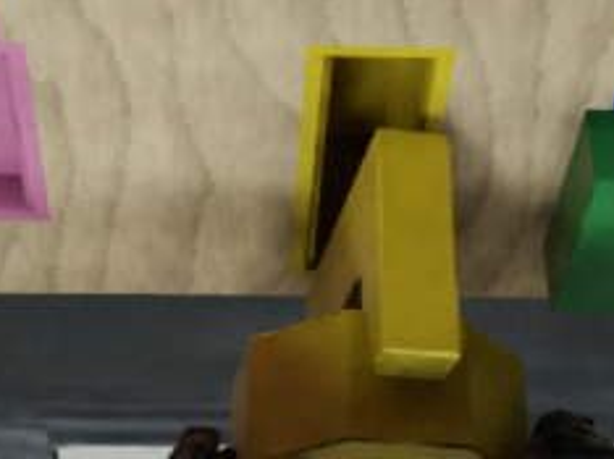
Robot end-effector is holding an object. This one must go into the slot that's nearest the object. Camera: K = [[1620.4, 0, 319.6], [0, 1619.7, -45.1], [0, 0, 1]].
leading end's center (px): (372, 219)
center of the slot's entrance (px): (364, 173)
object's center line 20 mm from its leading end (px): (376, 410)
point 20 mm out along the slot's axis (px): (372, 361)
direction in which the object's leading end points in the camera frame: [0.00, -0.80, 0.60]
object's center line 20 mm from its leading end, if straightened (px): (379, 407)
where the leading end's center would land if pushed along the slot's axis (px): (371, 204)
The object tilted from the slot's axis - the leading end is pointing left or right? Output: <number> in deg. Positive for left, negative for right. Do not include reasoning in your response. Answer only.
-1
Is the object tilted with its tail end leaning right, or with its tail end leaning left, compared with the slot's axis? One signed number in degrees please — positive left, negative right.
1
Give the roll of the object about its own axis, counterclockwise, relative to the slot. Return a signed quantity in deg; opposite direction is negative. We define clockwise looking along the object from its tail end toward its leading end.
-8
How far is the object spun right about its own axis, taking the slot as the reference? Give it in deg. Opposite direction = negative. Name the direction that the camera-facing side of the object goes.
8
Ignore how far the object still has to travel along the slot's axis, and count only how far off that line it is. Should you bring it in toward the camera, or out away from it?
In toward the camera
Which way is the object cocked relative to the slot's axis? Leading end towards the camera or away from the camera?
towards
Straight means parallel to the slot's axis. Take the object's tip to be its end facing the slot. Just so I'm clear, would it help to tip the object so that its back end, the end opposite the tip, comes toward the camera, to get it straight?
Yes
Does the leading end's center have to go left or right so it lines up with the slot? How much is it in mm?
left, 1 mm
